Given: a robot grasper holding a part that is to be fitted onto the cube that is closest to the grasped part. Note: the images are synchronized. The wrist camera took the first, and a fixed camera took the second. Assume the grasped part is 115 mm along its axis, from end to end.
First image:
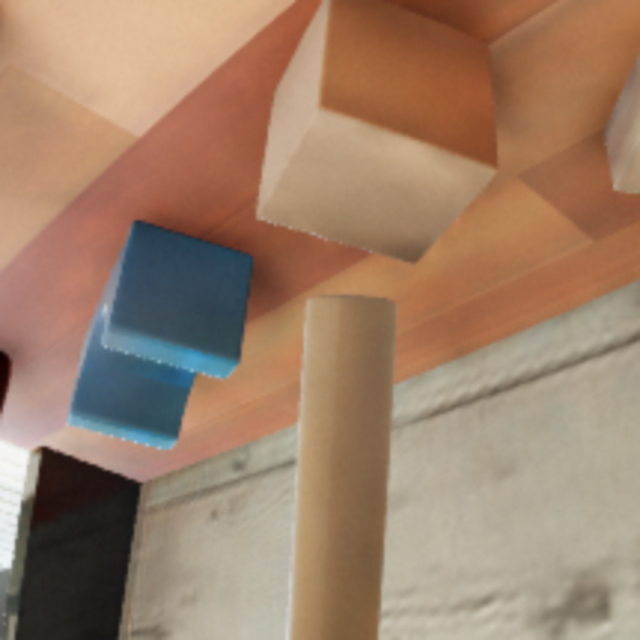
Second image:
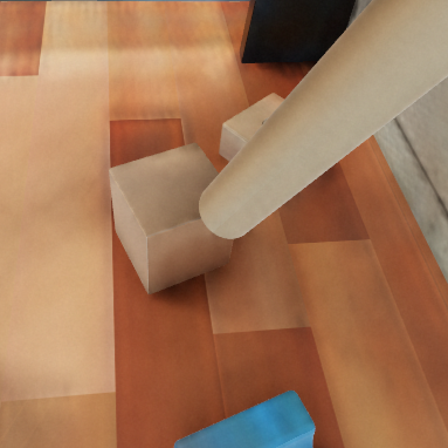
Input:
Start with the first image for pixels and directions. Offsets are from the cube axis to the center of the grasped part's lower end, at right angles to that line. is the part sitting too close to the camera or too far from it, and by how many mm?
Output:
too far from the camera, 20 mm

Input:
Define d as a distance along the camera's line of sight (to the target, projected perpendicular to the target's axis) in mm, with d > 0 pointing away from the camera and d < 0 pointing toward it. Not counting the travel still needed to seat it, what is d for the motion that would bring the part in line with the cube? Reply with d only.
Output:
-20

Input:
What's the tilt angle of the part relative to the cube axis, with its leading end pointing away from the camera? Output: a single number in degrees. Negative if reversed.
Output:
-24

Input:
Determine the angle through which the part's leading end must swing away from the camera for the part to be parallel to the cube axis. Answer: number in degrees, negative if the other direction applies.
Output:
24
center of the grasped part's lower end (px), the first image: (352, 301)
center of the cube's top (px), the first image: (372, 195)
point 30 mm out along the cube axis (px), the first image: (363, 367)
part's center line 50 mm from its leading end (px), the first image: (338, 596)
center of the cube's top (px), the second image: (173, 185)
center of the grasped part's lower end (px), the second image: (225, 211)
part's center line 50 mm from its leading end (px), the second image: (352, 98)
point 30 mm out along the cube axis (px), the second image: (176, 97)
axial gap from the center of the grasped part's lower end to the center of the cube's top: 7 mm
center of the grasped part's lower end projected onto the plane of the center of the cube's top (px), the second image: (222, 227)
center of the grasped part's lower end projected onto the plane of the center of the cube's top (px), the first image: (354, 268)

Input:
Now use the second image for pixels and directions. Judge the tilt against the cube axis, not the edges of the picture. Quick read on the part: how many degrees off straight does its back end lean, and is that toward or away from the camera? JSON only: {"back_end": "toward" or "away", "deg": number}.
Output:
{"back_end": "toward", "deg": 14}

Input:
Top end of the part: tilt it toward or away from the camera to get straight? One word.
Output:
away
